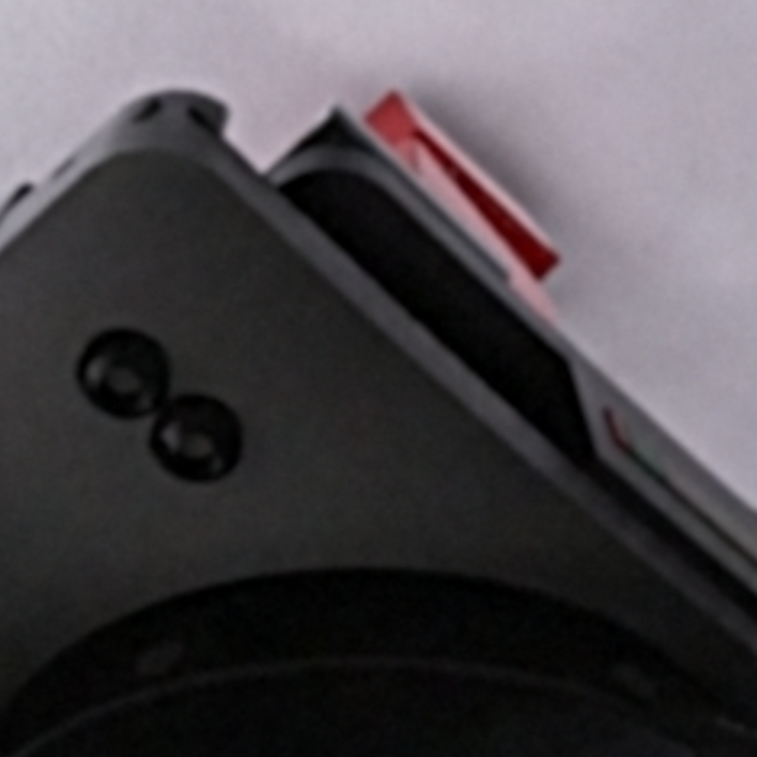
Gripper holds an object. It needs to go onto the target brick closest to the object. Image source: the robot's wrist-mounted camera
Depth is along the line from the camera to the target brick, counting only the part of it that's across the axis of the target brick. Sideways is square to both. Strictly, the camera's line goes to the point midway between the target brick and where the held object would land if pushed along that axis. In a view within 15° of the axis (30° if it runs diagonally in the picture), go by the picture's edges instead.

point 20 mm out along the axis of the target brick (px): [451, 338]
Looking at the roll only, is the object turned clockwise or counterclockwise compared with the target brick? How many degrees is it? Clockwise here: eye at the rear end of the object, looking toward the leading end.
6° clockwise
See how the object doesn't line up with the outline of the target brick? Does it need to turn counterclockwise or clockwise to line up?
counterclockwise
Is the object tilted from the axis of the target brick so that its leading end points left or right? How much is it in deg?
9° right
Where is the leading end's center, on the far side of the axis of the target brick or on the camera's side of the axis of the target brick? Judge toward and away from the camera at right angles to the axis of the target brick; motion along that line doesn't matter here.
camera's side
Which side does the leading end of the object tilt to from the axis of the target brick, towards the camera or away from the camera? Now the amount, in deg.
5° away
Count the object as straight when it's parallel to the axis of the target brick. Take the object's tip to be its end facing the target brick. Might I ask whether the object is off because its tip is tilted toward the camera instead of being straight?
No
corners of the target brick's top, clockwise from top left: [275, 282], [423, 143], [555, 267], [413, 399]
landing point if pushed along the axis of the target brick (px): [379, 261]
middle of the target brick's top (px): [418, 276]
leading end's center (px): [391, 285]
